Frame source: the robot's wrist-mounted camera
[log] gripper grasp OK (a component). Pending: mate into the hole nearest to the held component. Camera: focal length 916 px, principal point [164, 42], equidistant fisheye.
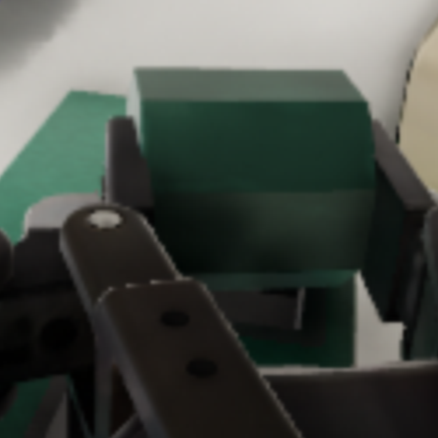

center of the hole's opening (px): [201, 257]
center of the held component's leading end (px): [231, 267]
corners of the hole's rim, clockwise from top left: [121, 197], [310, 224], [299, 330], [71, 294]
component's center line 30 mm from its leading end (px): [245, 126]
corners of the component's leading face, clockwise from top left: [125, 243], [318, 240], [342, 290], [131, 296]
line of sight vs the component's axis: 58°
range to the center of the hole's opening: 18.3 cm
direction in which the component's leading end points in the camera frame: [-0.05, 0.95, 0.32]
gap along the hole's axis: 1.2 mm
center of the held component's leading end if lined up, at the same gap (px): [201, 252]
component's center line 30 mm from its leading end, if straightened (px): [247, 125]
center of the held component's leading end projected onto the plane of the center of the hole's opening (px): [230, 272]
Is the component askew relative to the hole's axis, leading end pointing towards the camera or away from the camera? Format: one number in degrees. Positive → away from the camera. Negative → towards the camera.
1
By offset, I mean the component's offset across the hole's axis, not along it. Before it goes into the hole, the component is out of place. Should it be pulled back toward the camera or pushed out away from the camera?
Pushed out
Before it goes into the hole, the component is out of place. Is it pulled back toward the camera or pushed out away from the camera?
Pulled back
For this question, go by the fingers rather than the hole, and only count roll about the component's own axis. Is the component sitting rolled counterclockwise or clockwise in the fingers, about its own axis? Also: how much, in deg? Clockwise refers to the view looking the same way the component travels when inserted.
counterclockwise, 2°
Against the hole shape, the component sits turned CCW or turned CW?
CCW
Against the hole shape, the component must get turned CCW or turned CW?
CW
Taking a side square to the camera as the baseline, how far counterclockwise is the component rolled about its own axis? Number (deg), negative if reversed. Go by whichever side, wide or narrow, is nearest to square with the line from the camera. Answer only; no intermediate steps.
13
